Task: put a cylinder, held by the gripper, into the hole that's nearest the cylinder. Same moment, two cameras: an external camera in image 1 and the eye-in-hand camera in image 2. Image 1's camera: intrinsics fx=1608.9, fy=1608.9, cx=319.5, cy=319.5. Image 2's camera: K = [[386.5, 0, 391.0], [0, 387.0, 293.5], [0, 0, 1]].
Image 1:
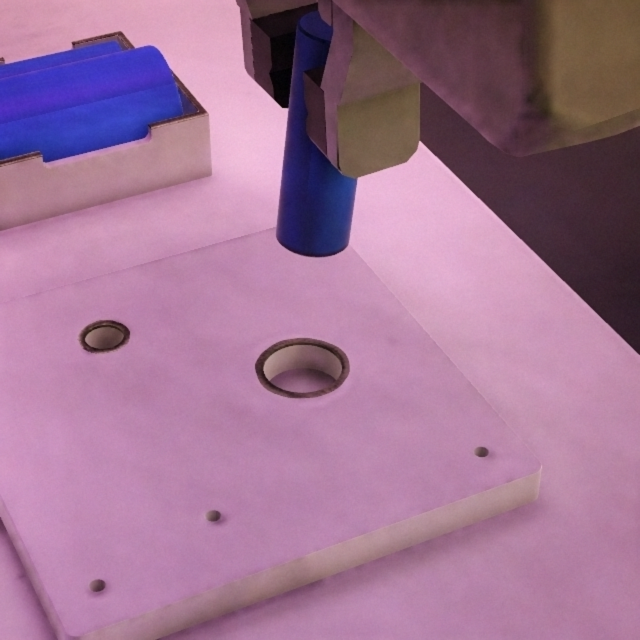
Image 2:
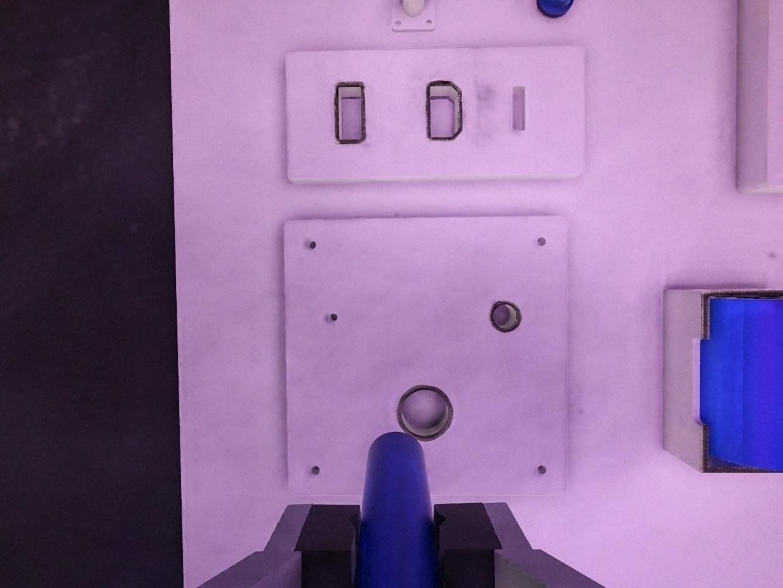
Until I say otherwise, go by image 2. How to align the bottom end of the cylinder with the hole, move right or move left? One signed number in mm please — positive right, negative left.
10.9
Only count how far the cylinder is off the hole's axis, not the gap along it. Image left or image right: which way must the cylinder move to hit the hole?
Image right
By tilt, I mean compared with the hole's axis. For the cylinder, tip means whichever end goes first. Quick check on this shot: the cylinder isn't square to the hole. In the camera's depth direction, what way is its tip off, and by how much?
Toward the camera, 7°
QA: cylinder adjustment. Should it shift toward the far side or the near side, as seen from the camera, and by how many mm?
Far side, 3.5 mm
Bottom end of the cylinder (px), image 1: [312, 238]
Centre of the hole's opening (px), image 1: [302, 367]
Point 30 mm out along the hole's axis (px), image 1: [301, 264]
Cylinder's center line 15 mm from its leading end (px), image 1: [319, 177]
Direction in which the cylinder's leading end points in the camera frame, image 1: [-0.10, 0.82, 0.56]
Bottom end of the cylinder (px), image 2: [396, 457]
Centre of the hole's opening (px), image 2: [425, 413]
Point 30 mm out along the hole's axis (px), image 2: [431, 444]
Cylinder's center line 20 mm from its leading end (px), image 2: [396, 506]
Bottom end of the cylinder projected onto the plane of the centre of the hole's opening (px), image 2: [396, 407]
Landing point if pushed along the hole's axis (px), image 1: [313, 397]
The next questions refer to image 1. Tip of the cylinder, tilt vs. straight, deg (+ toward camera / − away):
4°
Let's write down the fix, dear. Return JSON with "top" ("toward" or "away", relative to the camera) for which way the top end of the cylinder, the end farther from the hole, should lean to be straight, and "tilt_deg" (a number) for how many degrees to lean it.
{"top": "toward", "tilt_deg": 4}
